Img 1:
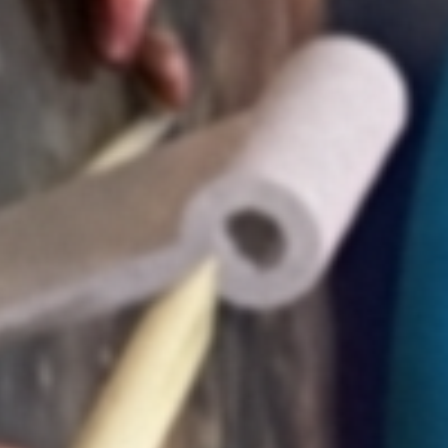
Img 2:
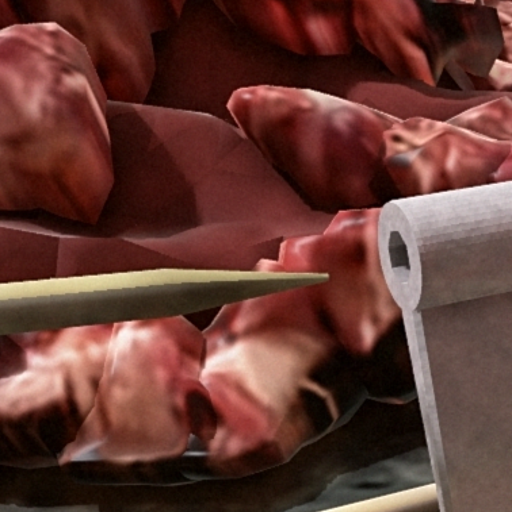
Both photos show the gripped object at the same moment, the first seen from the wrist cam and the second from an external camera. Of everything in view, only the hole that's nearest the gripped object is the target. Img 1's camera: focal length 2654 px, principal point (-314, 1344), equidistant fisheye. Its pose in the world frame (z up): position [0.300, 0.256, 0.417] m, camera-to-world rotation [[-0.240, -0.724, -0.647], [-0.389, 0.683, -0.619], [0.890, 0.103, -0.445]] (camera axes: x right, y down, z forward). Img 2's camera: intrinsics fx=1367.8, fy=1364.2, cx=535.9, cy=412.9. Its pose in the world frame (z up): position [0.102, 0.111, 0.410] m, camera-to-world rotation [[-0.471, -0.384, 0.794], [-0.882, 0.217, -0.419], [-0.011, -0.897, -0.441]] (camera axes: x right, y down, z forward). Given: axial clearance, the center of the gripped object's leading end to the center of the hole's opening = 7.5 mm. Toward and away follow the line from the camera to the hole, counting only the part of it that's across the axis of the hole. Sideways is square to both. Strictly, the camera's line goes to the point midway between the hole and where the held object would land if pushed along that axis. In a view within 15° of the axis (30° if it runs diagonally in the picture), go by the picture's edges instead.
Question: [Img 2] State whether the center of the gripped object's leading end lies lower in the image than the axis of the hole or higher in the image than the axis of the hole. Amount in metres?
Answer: lower, 0.0007 m
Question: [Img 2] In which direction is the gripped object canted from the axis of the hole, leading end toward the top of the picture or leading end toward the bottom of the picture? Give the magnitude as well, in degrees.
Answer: down, 5°
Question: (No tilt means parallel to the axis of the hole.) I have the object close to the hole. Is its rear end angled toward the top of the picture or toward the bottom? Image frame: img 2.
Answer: Top
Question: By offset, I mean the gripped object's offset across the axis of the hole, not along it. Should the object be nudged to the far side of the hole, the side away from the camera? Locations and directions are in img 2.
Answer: No
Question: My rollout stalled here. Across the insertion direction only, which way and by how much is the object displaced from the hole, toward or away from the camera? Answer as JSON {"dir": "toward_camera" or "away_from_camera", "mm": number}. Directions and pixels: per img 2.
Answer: {"dir": "away_from_camera", "mm": 1.6}
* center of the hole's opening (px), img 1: (251, 241)
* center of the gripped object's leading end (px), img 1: (212, 260)
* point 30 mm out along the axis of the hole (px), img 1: (157, 392)
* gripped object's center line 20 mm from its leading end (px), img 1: (165, 352)
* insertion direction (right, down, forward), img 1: [0.39, -0.68, 0.62]
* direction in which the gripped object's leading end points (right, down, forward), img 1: [0.33, -0.66, 0.67]
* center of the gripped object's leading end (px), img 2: (327, 277)
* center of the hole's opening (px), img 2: (399, 257)
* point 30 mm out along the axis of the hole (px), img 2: (106, 310)
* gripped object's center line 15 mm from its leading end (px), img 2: (180, 291)
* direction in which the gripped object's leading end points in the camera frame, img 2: [0.90, -0.14, 0.42]
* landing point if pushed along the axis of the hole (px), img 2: (395, 264)
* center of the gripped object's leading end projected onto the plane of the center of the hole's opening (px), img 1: (234, 227)
